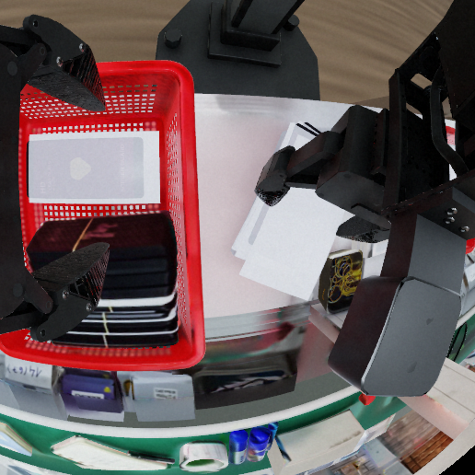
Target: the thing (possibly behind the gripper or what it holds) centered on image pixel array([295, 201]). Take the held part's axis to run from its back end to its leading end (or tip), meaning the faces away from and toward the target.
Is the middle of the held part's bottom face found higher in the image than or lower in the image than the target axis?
lower
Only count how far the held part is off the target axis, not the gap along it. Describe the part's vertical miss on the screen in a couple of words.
Too far down
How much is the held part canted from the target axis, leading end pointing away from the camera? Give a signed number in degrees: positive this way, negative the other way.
13
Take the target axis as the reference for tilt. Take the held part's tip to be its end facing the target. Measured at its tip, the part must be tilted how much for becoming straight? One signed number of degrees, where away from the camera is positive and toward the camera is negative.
-13°
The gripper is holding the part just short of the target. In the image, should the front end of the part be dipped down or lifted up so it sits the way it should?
up
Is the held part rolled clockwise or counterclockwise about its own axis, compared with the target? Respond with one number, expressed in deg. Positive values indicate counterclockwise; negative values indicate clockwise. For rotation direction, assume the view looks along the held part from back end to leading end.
-1
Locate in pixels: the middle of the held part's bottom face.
[305, 217]
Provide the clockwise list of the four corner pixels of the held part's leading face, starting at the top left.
[297, 134], [358, 164], [307, 300], [238, 274]
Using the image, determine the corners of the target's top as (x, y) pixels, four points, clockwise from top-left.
[291, 121], [343, 153], [294, 277], [234, 256]
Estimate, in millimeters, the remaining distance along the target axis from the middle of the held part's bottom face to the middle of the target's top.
Can't tell exactly at this size: about 12 to 46 mm. A closer look would help.
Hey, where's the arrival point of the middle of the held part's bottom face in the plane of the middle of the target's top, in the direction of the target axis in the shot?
[294, 214]
